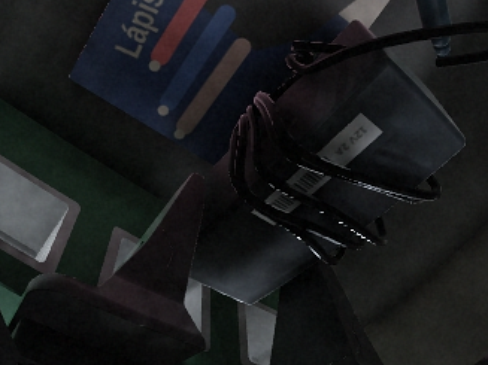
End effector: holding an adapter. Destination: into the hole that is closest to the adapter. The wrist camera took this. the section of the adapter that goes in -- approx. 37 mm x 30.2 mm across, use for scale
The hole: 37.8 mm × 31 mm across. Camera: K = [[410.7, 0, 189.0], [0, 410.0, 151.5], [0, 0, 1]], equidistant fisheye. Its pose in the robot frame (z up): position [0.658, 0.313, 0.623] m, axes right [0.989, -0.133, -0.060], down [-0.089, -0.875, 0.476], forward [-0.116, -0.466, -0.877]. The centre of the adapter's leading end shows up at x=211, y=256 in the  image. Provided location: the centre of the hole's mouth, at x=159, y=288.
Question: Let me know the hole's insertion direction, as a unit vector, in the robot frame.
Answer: [-0.69, -0.72, 0.00]
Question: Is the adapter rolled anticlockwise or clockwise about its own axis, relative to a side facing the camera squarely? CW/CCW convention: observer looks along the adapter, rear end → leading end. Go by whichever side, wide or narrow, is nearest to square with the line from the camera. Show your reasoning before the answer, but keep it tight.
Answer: Across its leading end, its midline runs from x=169, y=234 to x=250, y=275
Square to the camera, that would run from x=180, y=217 to x=243, y=294
So it's rolled about 34° anticlockwise
Answer: Anticlockwise
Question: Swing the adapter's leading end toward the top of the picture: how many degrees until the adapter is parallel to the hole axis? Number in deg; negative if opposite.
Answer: -3
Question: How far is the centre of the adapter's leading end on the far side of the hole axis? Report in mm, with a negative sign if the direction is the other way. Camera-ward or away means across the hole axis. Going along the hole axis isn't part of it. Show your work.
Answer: Leading end at x=211, y=256, hole at x=159, y=288
Gap along the axis ≈ 18.1 mm
Pushed straight in, it lands at x=183, y=282
Its miss has a component of 21.0 px further from the camera
Scale that way ≈ 1.69 px/mm
Offset = 21.0 / 1.69 = 12.4 mm
Answer: 12.4
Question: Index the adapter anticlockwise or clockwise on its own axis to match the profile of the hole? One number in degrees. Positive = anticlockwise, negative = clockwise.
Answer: -1
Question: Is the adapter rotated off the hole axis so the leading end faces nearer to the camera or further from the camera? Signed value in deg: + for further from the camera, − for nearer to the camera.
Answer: 7
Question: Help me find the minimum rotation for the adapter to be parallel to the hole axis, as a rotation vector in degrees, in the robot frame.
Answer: [-6, 5, -1]
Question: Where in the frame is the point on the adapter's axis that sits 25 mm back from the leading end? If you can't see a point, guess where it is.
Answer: x=256, y=219
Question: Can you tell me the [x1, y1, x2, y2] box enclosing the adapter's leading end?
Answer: [163, 204, 250, 308]
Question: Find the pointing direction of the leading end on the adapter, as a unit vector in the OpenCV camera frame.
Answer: [-0.56, 0.63, 0.53]
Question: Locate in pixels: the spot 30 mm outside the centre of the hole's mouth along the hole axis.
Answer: x=210, y=240
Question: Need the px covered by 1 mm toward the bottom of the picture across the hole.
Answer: 2.7
